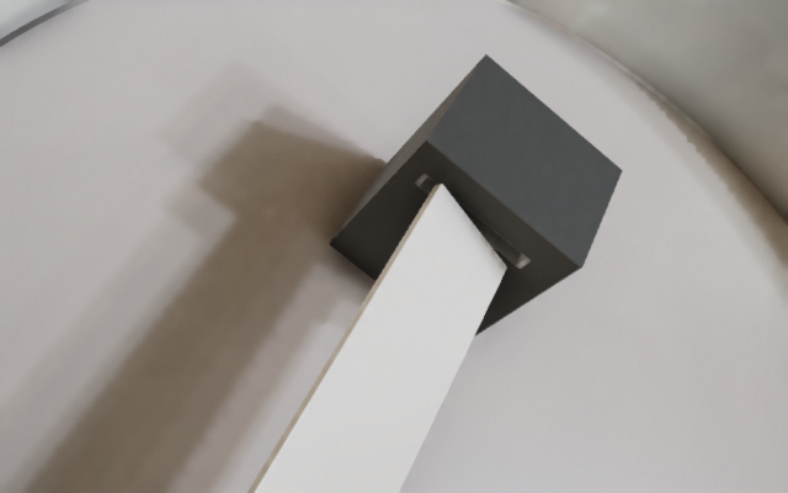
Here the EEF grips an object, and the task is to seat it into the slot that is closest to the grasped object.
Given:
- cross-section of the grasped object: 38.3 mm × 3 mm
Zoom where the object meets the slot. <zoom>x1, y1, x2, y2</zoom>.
<zoom>180, 43, 630, 493</zoom>
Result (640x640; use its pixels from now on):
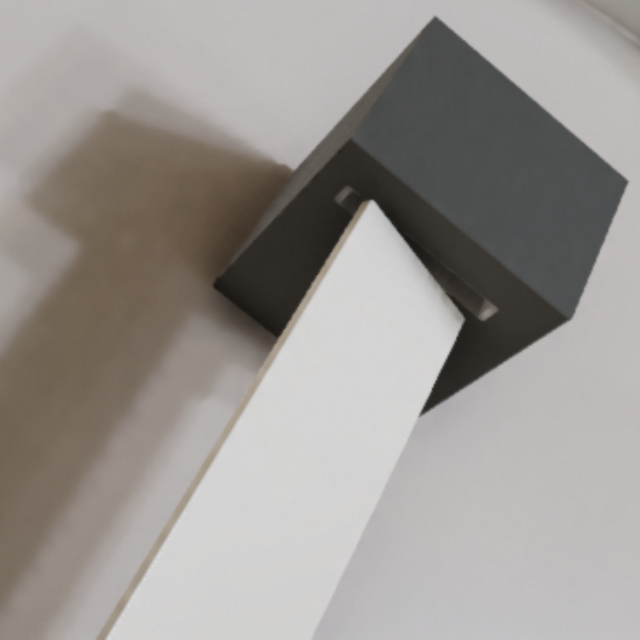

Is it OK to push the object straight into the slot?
No. Turn the object 19 degrees counterclockwise, as seen from its back end. Then slide it straight in.
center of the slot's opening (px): [416, 254]
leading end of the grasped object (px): [416, 260]
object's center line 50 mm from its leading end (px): [326, 426]
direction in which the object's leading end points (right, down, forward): [0.42, -0.68, 0.61]
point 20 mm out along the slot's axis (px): [382, 313]

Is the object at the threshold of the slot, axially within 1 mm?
yes
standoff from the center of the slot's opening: 1 mm
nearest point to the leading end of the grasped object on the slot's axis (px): [414, 257]
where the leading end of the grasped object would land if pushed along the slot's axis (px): [417, 257]
